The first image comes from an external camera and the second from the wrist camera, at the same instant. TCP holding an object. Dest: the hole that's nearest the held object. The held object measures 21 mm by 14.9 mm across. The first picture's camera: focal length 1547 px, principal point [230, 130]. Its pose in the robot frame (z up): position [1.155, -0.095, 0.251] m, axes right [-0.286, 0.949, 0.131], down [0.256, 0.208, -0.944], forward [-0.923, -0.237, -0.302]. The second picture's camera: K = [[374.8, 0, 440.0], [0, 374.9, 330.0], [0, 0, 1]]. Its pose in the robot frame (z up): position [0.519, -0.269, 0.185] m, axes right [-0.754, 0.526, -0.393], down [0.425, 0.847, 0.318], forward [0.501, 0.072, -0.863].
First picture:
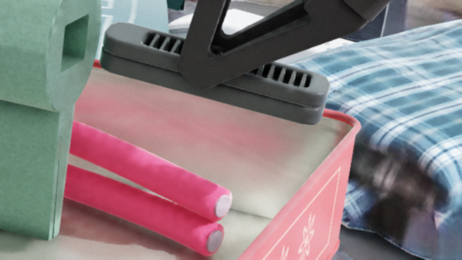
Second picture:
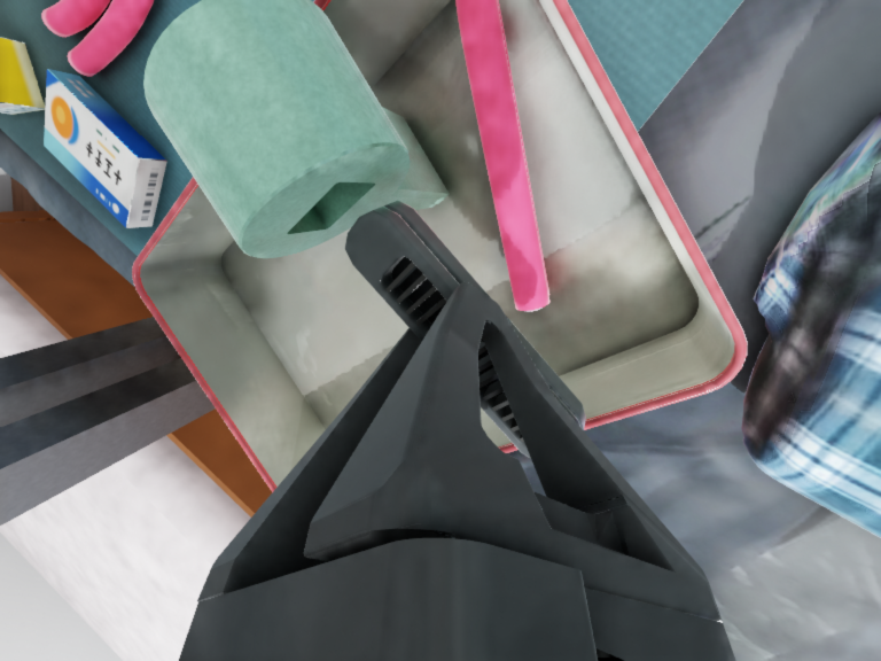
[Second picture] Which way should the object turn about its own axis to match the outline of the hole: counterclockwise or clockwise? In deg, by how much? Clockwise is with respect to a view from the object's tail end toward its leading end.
8° clockwise

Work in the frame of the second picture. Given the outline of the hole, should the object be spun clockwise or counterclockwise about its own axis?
clockwise

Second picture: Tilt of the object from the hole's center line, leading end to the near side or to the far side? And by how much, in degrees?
0°

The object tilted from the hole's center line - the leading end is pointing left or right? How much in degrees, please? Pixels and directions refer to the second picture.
10° left

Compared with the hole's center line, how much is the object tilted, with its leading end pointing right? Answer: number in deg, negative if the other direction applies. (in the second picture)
-10

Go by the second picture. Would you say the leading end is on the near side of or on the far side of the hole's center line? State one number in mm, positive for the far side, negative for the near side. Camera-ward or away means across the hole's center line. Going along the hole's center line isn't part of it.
-5

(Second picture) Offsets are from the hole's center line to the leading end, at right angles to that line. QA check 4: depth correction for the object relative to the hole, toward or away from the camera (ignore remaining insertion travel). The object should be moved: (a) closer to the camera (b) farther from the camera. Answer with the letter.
b

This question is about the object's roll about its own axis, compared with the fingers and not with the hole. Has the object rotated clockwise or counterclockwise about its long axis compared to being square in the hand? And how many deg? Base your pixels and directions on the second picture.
4° counterclockwise
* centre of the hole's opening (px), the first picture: [75, 42]
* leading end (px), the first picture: [104, 43]
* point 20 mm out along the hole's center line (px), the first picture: [121, 52]
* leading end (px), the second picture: [367, 218]
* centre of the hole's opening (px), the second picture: [332, 208]
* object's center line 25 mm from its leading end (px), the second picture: [422, 282]
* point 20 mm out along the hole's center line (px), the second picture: [367, 264]
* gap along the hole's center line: 9 mm
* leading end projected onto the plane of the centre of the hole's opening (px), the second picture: [349, 191]
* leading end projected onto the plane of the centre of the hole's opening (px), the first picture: [82, 38]

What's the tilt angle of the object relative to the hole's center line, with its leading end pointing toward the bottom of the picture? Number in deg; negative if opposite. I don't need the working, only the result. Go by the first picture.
-3

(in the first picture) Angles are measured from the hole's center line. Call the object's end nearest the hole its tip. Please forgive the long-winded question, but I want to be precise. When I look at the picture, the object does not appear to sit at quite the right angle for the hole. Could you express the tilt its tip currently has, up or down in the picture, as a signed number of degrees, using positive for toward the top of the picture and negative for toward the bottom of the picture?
+3°

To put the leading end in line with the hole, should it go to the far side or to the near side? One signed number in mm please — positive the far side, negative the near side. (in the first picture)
-8

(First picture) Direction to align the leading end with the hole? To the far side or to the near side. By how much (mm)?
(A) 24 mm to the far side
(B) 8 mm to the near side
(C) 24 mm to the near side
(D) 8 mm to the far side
B
